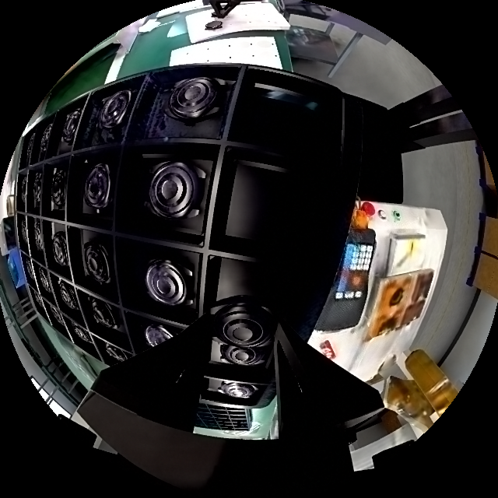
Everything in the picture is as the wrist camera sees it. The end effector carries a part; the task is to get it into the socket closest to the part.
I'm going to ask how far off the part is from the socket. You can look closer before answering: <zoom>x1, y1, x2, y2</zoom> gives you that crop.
<zoom>160, 200, 390, 430</zoom>
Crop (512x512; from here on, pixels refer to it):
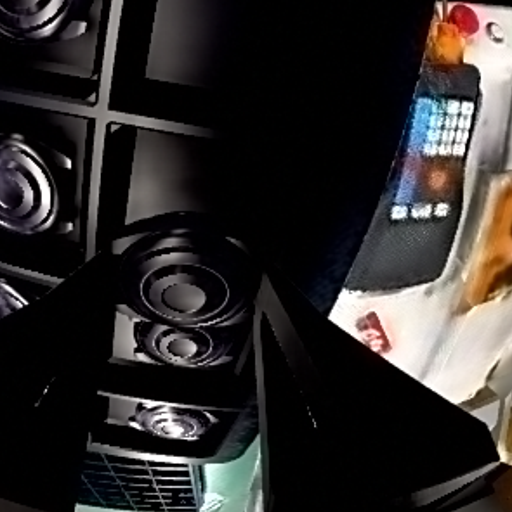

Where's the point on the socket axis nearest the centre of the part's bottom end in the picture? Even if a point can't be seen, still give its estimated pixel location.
[213, 256]

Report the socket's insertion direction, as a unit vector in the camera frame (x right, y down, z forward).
[0.01, -0.26, 0.96]

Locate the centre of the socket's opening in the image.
[212, 237]

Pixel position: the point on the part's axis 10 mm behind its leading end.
[185, 290]

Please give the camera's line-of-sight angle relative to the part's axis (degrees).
44°

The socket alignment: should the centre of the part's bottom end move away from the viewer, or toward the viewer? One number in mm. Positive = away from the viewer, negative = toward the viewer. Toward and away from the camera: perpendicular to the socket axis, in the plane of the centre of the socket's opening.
-3.2

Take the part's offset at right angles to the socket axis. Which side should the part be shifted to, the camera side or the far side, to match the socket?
The camera side, 3.2 mm.

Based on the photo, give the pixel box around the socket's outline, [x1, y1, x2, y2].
[93, 121, 350, 316]

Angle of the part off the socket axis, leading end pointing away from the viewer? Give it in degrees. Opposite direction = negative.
-6

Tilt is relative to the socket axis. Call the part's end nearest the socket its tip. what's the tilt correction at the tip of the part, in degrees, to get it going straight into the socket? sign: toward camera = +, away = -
-6°

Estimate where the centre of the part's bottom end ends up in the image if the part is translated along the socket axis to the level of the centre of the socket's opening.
[187, 245]
